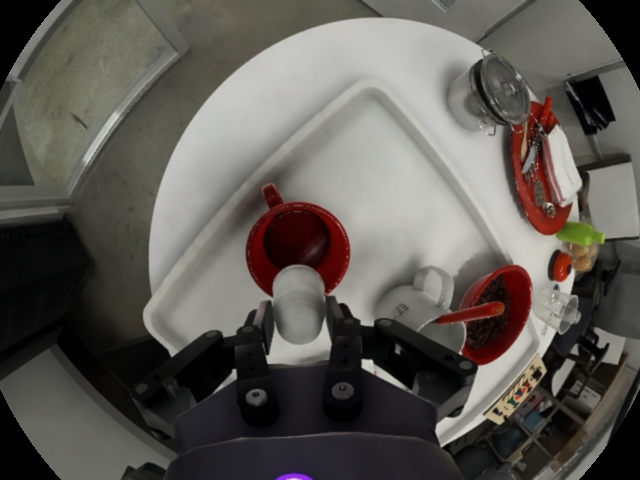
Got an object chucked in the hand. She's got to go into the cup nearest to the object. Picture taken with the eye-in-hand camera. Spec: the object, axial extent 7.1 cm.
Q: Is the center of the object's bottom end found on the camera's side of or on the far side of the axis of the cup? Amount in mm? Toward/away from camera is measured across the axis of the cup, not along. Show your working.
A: Leading end at (298, 289), cup at (298, 255)
Gap along the axis ≈ 1.8 mm
Pushed straight in, it lands at (298, 288)
Its miss has a component of 32.6 px away from the camera
Scale that way ≈ 1.1 px/mm
Offset = 32.6 / 1.1 = 29.6 mm
Final answer: 29.6 mm to the far side

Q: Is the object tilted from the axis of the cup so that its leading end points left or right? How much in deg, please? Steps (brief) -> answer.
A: Leading end at (298, 289)
50 mm back along its center line: (299, 314)
If it were straight, that would be at (299, 313)
The difference has a component of 0.5 px left
At about 1.46 px/mm, that's 0.5 / 1.46 = 0.3 mm
Its tail end leans asin(0.3 / 50) = 0° that way
Final answer: 0 degrees

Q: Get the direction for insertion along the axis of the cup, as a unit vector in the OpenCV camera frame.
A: [-0.10, -0.15, 0.98]

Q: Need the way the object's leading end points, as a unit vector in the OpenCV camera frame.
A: [-0.09, -0.15, 0.98]

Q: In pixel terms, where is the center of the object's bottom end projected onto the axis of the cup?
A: (298, 256)
